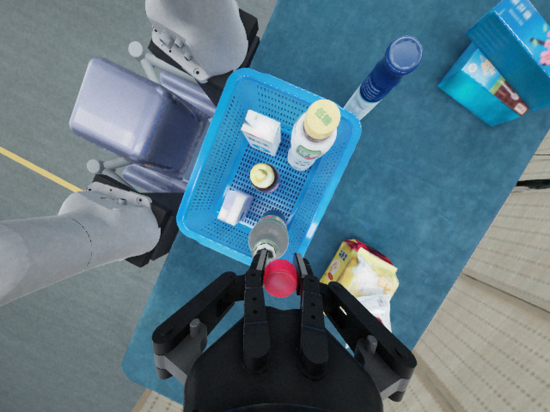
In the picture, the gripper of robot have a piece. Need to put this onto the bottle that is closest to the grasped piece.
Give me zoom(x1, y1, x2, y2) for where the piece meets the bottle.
zoom(230, 220, 330, 320)
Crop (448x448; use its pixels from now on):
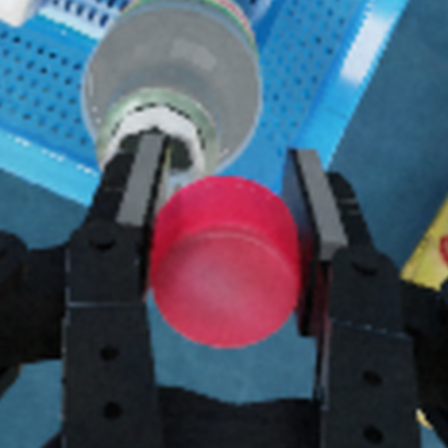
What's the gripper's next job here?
Swing the piece's back end 9° toward the camera, pivoting on its leading end. Move the piece 19 mm left and 2 mm toward the camera. Then slide it straight on.
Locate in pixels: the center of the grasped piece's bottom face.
[225, 238]
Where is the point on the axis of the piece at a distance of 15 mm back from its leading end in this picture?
[225, 287]
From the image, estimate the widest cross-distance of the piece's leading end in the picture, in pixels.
143 px
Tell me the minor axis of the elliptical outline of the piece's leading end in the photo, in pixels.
123 px
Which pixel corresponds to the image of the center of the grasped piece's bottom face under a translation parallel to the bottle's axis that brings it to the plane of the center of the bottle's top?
[225, 188]
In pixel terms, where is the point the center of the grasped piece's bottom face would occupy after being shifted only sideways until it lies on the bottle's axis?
[139, 215]
